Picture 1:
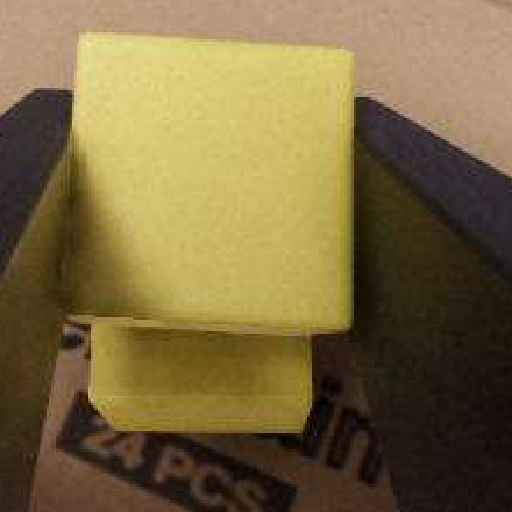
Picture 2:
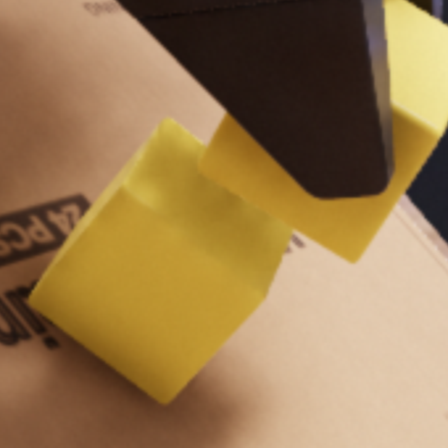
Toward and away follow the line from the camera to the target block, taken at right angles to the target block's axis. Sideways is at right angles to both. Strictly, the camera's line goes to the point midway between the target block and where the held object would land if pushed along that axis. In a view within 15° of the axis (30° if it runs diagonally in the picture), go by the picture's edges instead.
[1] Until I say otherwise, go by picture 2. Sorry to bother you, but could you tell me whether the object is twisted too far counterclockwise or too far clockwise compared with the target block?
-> Clockwise

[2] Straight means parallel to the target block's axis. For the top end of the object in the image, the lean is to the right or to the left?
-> left

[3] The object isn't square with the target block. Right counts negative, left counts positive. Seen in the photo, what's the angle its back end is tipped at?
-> 9°

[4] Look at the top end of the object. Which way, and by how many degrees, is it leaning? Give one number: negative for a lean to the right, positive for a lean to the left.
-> +9°

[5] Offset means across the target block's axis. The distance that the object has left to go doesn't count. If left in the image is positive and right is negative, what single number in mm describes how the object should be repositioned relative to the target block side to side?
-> +6.3 mm

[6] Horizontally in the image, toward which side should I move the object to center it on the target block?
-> The left.

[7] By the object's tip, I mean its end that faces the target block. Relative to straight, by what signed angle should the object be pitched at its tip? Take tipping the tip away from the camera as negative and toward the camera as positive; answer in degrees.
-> +9°

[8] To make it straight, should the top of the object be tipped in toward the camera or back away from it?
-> It should be tipped 9 degrees back away from the camera.

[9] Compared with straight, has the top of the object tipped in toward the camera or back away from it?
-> It has tipped 9 degrees in toward the camera.
